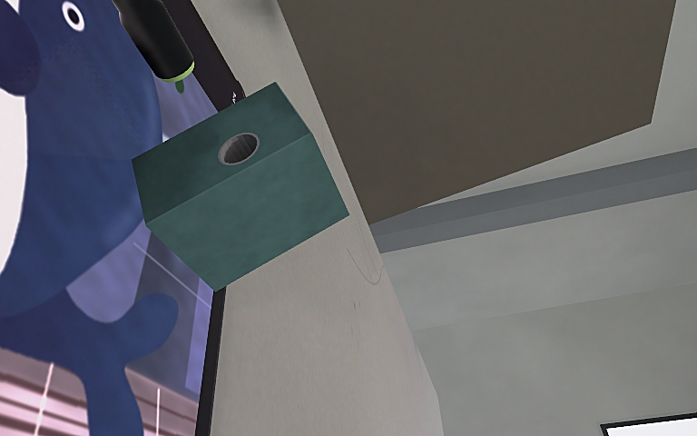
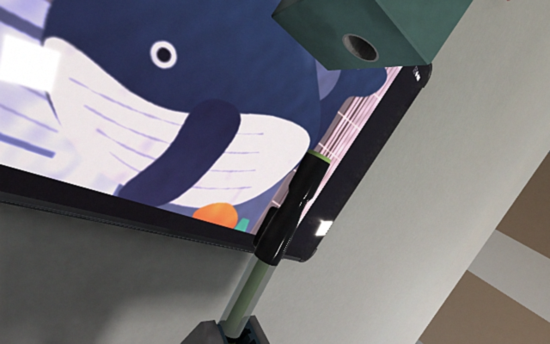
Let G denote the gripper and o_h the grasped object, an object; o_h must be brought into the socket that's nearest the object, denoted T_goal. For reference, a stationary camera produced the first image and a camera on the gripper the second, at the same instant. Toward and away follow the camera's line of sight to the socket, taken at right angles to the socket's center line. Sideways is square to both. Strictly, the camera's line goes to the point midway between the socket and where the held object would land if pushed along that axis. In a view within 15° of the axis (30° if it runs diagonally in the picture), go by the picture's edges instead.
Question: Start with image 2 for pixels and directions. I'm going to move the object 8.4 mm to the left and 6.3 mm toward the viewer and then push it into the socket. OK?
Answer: Not yet. Swing the object's rear end 6.2° to the left, pivoting on its leading end. Then make that move, and push it straight in.
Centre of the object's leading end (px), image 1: [176, 69]
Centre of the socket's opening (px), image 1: [238, 148]
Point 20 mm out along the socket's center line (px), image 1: [204, 95]
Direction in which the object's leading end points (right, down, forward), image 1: [0.19, 0.54, 0.82]
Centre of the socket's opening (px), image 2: [360, 48]
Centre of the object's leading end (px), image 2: [320, 154]
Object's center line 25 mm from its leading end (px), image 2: [286, 219]
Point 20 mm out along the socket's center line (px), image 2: [325, 100]
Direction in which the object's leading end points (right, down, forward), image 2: [0.46, -0.89, -0.03]
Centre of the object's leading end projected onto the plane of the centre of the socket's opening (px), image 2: [377, 69]
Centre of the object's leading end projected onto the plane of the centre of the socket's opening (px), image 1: [244, 170]

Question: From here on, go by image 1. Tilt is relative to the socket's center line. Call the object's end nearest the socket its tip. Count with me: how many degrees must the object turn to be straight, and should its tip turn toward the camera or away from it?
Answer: 5.9 degrees, toward the camera.

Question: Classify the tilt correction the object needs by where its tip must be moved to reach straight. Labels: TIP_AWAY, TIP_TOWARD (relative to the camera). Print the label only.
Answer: TIP_TOWARD

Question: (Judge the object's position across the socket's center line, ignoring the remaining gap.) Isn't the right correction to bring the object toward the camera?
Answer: No

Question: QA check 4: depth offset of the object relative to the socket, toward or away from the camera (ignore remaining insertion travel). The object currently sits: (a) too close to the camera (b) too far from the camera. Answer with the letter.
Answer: a
